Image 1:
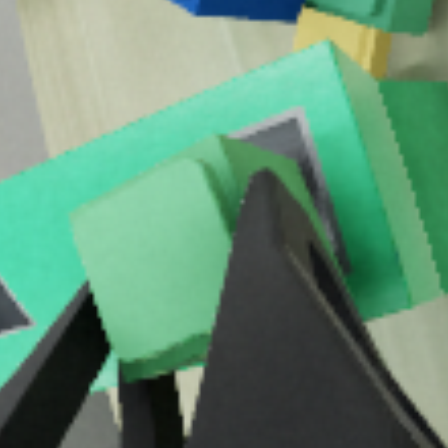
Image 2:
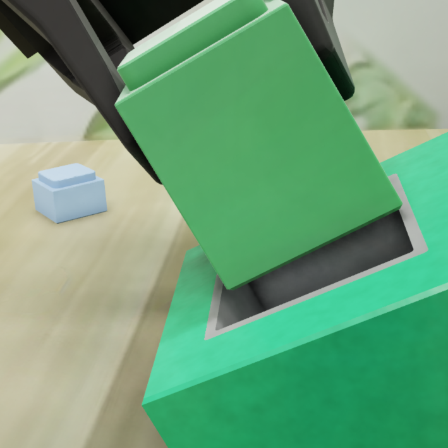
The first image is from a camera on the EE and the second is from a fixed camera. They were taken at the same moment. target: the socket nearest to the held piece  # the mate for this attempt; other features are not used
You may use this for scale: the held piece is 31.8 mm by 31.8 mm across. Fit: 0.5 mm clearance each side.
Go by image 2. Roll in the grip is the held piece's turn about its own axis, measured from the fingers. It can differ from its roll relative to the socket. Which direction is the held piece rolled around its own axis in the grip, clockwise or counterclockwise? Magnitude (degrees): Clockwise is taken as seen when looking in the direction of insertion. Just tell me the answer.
0 degrees

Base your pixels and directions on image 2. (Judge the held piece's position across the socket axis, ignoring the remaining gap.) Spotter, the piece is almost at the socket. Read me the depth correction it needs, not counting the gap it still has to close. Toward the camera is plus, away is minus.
+9.8 mm

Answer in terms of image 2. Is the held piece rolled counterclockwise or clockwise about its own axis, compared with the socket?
counterclockwise

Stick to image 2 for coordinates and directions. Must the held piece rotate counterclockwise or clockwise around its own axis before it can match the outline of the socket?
clockwise

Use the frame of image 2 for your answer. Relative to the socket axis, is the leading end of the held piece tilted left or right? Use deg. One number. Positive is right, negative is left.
1
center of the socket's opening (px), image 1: (248, 215)
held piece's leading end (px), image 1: (258, 260)
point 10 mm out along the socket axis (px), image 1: (229, 213)
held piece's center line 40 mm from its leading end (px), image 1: (164, 261)
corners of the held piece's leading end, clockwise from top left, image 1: (170, 222), (295, 159), (355, 302), (221, 358)
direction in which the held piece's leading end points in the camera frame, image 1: [0.46, 0.08, 0.88]
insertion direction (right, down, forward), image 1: [0.47, 0.08, 0.88]
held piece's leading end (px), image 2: (302, 222)
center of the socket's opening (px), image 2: (306, 250)
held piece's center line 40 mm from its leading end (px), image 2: (192, 37)
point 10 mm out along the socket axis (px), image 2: (278, 202)
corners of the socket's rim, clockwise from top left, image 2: (228, 250), (387, 180), (414, 250), (215, 331)
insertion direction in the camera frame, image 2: [0.52, 0.85, 0.10]
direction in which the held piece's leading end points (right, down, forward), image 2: [0.53, 0.84, 0.10]
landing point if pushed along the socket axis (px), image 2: (306, 229)
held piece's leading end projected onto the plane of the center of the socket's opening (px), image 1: (260, 260)
